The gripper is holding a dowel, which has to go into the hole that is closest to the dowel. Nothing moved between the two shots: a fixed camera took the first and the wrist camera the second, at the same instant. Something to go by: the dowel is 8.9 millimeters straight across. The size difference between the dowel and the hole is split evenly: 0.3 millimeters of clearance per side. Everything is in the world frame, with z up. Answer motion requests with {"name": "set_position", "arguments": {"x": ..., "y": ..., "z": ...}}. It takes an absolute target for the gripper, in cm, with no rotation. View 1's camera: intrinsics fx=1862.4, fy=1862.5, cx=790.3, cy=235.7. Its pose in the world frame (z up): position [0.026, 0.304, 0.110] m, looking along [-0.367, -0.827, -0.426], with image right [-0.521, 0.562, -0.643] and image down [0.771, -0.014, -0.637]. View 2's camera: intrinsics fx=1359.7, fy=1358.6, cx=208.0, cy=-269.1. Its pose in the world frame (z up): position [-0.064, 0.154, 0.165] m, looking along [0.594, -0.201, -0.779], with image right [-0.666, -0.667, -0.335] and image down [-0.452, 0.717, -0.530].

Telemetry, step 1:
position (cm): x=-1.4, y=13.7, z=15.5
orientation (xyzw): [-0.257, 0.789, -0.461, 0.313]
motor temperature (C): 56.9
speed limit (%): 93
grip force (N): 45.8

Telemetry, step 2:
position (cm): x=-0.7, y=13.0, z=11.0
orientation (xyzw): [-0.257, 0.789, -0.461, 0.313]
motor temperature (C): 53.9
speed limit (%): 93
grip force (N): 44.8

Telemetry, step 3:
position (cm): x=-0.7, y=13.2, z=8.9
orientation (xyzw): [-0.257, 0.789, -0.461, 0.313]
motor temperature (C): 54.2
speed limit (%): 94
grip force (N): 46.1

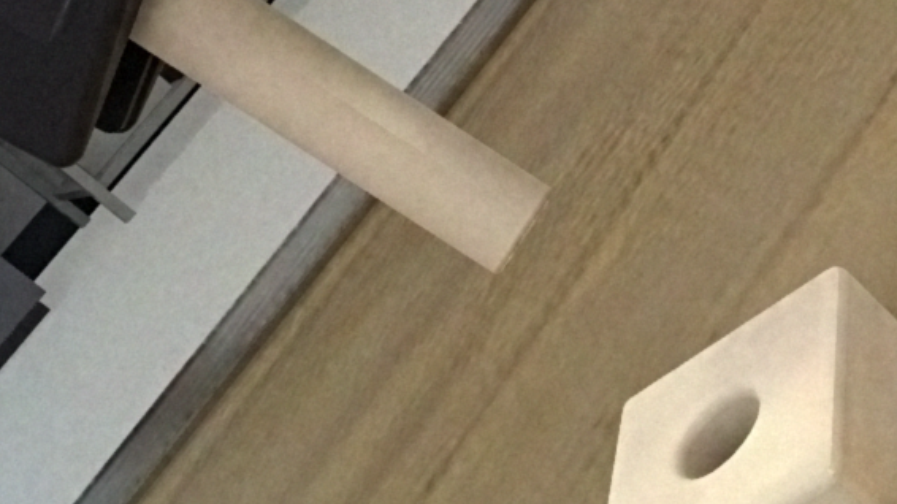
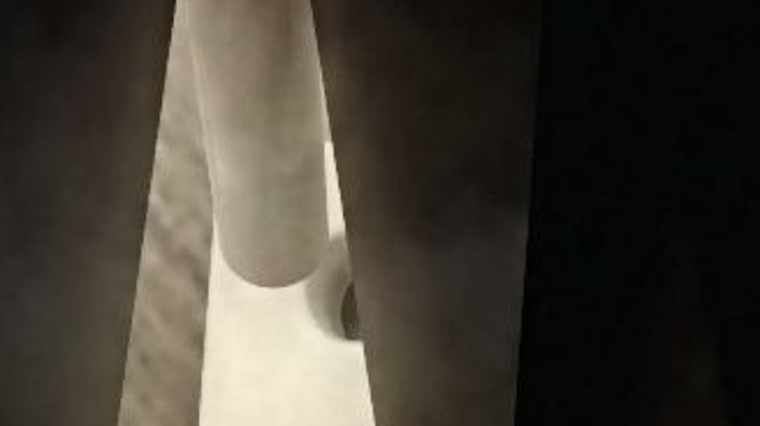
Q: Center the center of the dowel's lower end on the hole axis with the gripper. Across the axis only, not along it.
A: {"name": "set_position", "arguments": {"x": -0.5, "y": 13.1, "z": 8.9}}
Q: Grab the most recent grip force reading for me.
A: 46.1 N
